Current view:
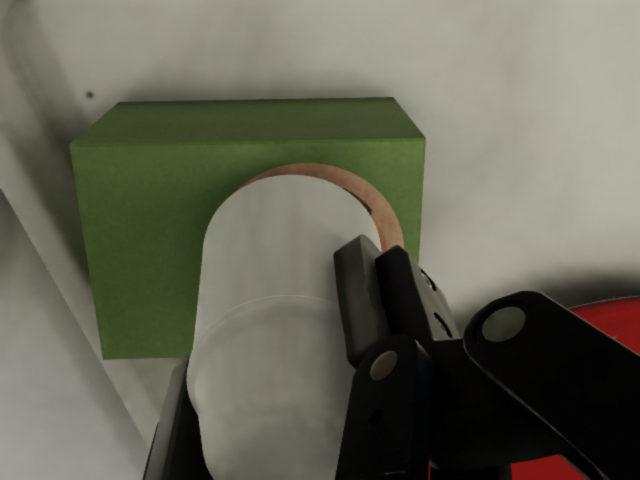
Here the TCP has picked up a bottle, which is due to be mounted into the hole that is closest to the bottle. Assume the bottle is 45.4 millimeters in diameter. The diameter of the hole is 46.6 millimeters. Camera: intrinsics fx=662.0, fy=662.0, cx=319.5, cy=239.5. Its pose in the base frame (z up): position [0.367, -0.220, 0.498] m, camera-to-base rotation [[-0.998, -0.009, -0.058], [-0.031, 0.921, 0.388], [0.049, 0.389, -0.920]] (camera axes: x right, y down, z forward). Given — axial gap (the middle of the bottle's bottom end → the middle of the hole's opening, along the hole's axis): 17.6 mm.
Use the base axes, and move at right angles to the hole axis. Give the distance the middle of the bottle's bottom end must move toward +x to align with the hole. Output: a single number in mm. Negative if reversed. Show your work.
Move to the right ≈ 3.8 mm, along [-1.00, -0.07, 0.00]
Move away from the viewer ≈ 9.2 mm, along [-0.07, 1.00, 0.00]
x: 3.8 × -1.0 + 9.2 × -0.07 = -4.4 mm
Answer: -4.4
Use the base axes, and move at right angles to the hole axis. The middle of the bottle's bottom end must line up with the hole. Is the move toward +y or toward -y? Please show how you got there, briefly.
Move to the right ≈ 3.8 mm, along [-1.00, -0.07, 0.00]
Move away from the viewer ≈ 9.2 mm, along [-0.07, 1.00, 0.00]
y: 3.8 × -0.07 + 9.2 × 1.0 = 8.9 mm
Answer: +y
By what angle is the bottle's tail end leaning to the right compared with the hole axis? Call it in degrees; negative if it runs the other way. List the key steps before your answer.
Leading end at x=292, y=254
50 mm back along its center line: x=289, y=389
If it were straight, that would be at x=295, y=362
The difference has a component of 7.7 px to the left
At about 5.26 px/mm, that's 7.7 / 5.26 = 1.5 mm
Its tail end leans asin(1.5 / 50) = 2° that way, so its leading end points to the right
Answer: -2
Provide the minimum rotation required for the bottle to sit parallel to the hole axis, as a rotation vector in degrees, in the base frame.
[7, -1, 0]
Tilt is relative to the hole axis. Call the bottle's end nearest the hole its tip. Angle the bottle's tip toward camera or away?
away
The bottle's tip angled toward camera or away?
toward
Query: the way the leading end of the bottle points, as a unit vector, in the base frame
[-0.02, -0.12, -0.99]
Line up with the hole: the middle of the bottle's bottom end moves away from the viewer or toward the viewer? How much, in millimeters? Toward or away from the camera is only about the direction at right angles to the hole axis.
away, 9.2 mm
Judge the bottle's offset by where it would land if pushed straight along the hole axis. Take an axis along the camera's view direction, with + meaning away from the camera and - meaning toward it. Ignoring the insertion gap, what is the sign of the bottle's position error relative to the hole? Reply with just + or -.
-
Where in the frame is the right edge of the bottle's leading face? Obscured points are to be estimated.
x=380, y=251
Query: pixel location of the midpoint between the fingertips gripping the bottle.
x=290, y=322
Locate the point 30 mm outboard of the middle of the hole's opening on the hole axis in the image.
x=310, y=308
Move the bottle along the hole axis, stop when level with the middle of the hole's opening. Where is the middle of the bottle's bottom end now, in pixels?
x=291, y=228
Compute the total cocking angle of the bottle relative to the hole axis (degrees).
7°
